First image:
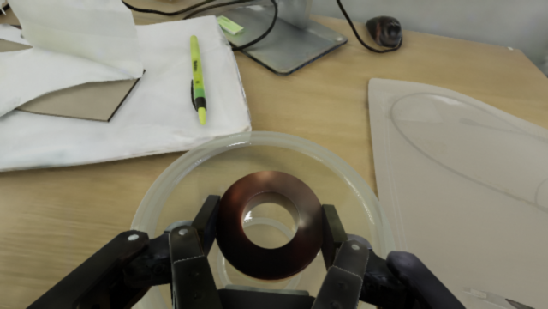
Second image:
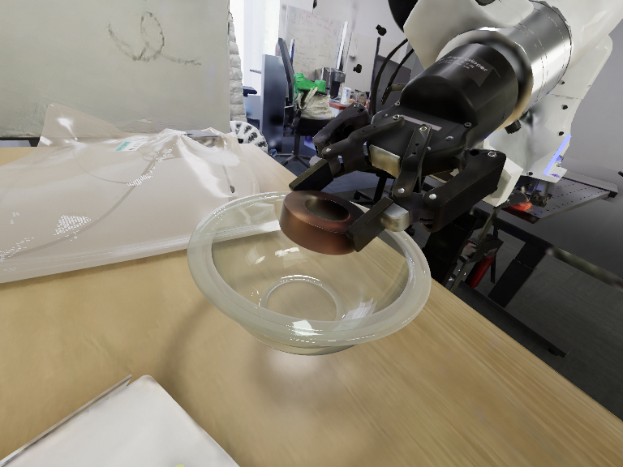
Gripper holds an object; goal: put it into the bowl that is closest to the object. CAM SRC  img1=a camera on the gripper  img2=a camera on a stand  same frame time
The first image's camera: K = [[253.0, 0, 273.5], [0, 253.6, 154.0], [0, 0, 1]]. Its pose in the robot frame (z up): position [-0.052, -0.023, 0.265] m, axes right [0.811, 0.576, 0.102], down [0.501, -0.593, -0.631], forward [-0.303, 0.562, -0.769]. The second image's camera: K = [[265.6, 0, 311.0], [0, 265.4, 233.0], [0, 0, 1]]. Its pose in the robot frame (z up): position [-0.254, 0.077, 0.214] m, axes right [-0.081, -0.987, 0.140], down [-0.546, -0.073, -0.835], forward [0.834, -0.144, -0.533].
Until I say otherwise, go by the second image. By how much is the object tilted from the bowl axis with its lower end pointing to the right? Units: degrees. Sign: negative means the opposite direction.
-6

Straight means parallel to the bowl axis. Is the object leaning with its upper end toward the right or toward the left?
Its upper end is leaning toward the right.

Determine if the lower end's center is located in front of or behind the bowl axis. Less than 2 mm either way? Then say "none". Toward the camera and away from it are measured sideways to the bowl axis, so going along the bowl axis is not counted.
behind

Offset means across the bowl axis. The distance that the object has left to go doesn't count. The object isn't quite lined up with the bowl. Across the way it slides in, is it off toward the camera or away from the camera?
away

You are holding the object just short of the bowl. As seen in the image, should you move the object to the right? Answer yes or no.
No

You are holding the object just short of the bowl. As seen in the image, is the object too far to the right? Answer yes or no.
Yes

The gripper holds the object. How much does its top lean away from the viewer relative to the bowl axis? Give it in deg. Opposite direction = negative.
3

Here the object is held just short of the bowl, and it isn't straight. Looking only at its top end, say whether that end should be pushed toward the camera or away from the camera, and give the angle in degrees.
Toward the camera, 3°

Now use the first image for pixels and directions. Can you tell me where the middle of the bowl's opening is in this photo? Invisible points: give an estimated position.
[267, 222]

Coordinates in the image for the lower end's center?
[269, 228]

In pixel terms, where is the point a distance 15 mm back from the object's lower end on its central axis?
[270, 220]

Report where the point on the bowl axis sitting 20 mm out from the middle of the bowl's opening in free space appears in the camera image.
[270, 209]

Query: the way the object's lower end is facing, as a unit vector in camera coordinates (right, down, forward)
[-0.06, 0.55, 0.83]

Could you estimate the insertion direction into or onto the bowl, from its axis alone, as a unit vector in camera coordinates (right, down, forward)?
[-0.10, 0.63, 0.77]

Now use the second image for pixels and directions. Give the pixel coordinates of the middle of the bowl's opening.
[313, 238]

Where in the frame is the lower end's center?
[320, 229]

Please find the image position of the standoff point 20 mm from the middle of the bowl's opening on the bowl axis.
[317, 216]

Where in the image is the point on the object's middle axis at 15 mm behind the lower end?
[325, 213]

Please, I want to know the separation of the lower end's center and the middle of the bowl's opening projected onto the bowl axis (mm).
6 mm

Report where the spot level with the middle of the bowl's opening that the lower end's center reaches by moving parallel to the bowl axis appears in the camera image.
[319, 236]

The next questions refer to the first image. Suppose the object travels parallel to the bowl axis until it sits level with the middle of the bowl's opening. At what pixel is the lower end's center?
[268, 231]
